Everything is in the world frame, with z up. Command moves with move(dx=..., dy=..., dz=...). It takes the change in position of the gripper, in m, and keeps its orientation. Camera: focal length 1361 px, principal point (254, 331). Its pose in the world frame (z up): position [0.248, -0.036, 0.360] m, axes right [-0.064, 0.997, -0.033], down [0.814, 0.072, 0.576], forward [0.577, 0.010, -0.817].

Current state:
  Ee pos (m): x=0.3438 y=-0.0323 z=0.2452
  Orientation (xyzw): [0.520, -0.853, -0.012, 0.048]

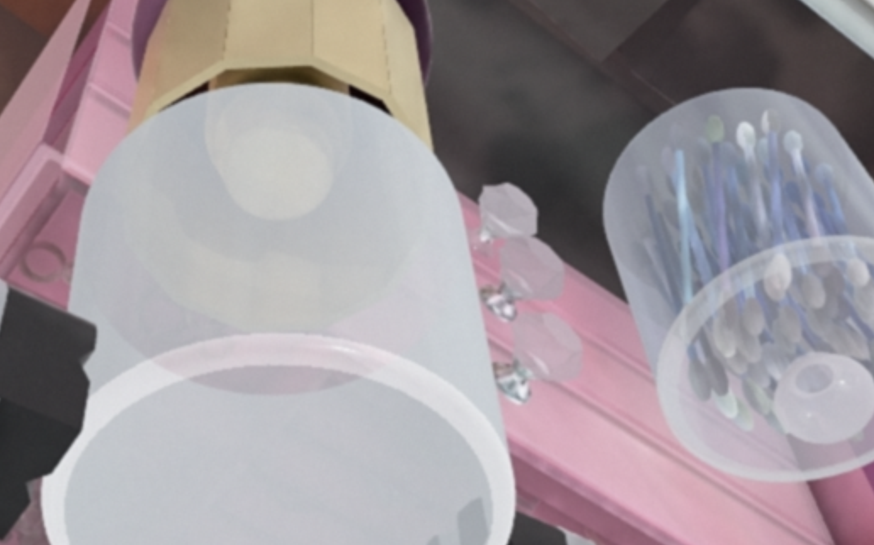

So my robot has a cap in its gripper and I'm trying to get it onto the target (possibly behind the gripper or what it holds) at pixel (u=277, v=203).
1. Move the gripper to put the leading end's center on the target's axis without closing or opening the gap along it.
move(dx=-0.0005, dy=0.0005, dz=0.0000)

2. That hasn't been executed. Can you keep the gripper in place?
move(dx=0.0000, dy=0.0000, dz=0.0000)
